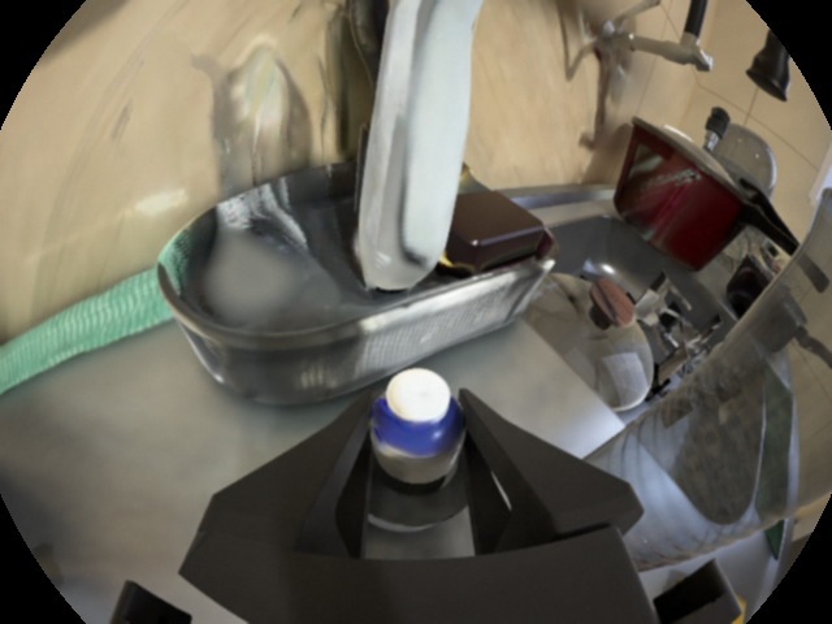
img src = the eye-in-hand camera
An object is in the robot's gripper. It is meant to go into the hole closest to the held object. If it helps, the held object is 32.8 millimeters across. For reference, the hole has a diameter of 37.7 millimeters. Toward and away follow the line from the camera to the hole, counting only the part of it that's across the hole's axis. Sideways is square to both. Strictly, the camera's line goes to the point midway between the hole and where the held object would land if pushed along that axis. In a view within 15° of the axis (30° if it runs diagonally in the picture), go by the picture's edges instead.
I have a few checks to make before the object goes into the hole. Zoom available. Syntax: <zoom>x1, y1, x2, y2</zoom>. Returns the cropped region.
<zoom>310, 350, 480, 520</zoom>
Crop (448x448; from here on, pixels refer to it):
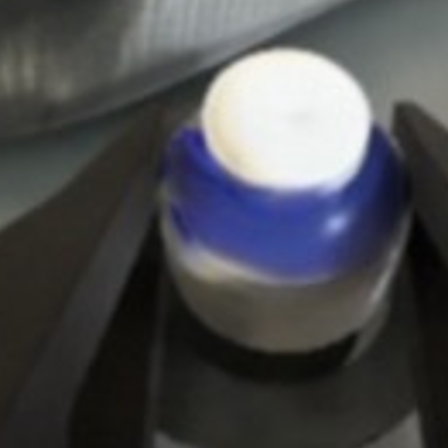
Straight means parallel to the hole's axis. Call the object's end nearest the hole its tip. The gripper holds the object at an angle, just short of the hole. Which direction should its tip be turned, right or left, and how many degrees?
Left, 9 degrees
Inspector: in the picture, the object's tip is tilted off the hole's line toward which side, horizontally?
Right
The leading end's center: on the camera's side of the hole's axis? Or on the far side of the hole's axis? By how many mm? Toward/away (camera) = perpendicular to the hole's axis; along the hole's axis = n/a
0 mm
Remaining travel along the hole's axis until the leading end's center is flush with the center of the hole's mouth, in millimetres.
9 mm
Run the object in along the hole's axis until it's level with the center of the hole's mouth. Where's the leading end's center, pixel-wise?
(273, 265)
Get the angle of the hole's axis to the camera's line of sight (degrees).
20 degrees
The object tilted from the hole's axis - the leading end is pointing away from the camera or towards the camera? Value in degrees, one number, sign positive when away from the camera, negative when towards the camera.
-2
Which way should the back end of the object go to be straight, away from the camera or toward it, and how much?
Toward the camera, 2 degrees.
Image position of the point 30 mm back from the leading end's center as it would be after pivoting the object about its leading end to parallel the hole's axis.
(325, 154)
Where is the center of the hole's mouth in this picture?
(273, 264)
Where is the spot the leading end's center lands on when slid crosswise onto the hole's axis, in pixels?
(283, 244)
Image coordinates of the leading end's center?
(282, 245)
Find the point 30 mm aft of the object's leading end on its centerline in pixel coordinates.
(290, 130)
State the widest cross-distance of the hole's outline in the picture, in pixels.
247 px
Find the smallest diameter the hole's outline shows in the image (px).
224 px
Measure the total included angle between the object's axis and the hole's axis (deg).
9 degrees
